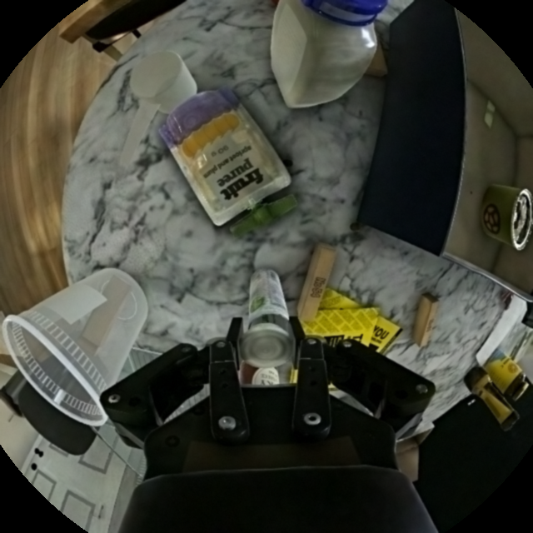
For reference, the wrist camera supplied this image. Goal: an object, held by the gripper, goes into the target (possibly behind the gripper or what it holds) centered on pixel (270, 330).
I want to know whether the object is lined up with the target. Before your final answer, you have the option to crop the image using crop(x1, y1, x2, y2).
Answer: crop(220, 280, 320, 380)
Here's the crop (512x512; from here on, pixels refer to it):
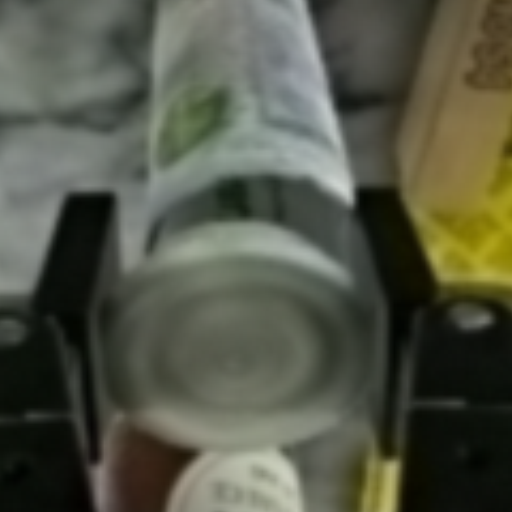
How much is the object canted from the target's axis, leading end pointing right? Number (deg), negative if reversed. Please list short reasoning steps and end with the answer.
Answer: Leading end at [234, 304]
10 mm back along its center line: [236, 357]
If it were straight, that would be at [238, 356]
The difference has a component of 1.6 px left
At about 8.28 px/mm, that's 1.6 / 8.28 = 0.2 mm
Its back end leans asin(0.2 / 10) = 1° that way, so its leading end points right
So: 1
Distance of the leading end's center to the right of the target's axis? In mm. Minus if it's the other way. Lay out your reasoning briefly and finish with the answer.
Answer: Leading end at [234, 304], target at [257, 259]
Gap along the axis ≈ 8.5 mm
Pushed straight in, it lands at [231, 264]
Its miss has a component of 25.6 px left
Scale that way ≈ 7.47 px/mm
Offset = 25.6 / 7.47 = 3.4 mm
So: -3.4
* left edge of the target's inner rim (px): [152, 267]
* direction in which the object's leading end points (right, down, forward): [-0.03, -0.38, 0.93]
